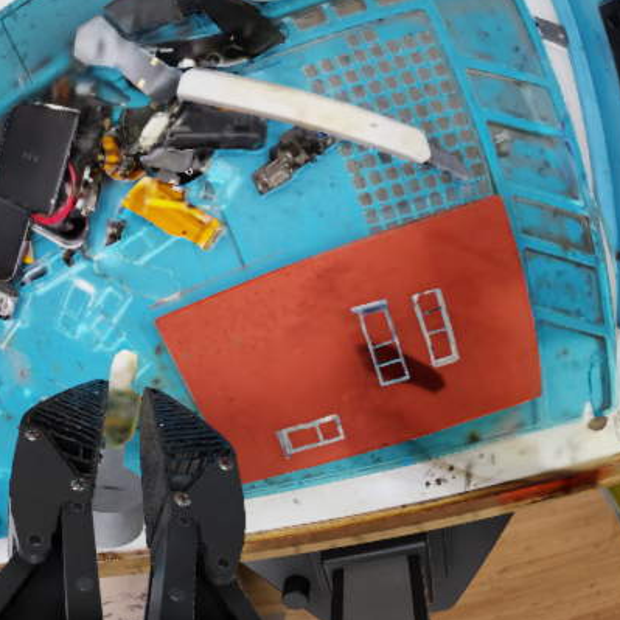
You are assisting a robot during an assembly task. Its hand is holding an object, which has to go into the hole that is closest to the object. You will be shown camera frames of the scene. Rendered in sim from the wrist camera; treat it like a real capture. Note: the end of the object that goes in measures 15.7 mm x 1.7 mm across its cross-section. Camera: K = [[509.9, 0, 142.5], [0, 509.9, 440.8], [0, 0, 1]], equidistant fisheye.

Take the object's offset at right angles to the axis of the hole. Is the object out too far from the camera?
Yes
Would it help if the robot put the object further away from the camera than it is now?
No
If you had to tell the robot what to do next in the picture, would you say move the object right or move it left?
I'd say move it left.
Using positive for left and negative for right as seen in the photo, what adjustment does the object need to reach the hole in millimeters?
+2.4 mm
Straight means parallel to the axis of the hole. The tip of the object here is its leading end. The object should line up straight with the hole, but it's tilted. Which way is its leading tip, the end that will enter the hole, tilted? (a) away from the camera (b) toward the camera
b
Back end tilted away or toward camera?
away
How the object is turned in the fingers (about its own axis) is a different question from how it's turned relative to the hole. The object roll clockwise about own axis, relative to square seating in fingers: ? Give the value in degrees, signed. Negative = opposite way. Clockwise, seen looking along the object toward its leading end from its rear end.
-1
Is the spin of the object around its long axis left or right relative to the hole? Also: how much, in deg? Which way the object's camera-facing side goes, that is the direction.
7 degrees right
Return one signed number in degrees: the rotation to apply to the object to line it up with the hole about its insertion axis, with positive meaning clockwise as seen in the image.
7
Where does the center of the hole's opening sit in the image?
[107, 487]
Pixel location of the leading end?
[115, 448]
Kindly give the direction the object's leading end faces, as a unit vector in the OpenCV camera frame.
[-0.09, 0.86, 0.50]
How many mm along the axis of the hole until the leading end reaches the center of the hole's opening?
18.8 mm
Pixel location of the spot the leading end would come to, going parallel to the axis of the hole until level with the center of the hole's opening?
[113, 483]
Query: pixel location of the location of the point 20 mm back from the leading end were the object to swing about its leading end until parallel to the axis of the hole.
[118, 408]
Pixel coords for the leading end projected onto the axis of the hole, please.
[109, 452]
